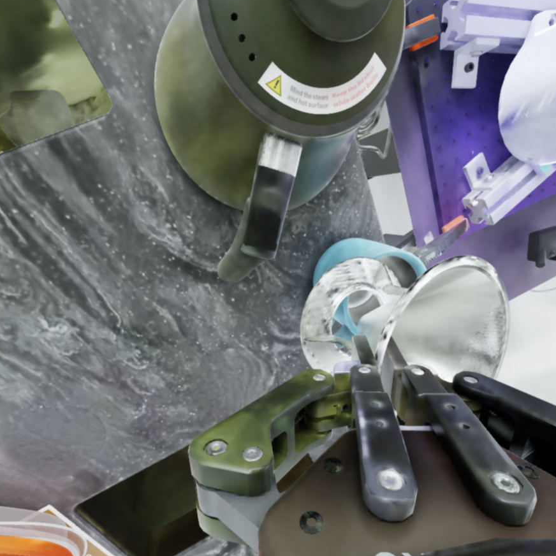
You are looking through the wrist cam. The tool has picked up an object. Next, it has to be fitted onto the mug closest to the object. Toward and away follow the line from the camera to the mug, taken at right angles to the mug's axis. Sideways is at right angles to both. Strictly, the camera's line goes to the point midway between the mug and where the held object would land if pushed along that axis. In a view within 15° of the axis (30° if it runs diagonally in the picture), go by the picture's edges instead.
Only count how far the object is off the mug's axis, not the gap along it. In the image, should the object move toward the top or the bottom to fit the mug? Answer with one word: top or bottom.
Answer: top
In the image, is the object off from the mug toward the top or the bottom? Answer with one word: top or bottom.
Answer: bottom
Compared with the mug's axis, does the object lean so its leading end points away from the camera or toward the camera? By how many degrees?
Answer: Toward, 8.6°
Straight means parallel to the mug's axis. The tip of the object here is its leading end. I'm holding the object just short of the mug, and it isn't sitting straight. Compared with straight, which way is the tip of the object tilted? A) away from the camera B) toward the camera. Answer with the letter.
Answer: B
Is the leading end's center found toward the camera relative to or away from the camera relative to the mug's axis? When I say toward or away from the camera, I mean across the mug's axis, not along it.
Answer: Toward
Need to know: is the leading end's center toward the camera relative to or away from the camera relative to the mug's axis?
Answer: Toward
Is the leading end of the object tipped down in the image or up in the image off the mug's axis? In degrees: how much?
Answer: Down, 10.0°
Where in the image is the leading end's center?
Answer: [356, 321]
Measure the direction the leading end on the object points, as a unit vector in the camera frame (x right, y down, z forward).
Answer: [-0.50, -0.23, 0.84]
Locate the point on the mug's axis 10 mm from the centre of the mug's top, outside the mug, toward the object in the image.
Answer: [395, 302]
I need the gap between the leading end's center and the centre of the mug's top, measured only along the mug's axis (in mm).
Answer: 16.2 mm
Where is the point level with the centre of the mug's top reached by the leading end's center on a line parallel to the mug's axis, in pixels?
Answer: [348, 315]
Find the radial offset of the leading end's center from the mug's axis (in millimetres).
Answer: 38.1 mm
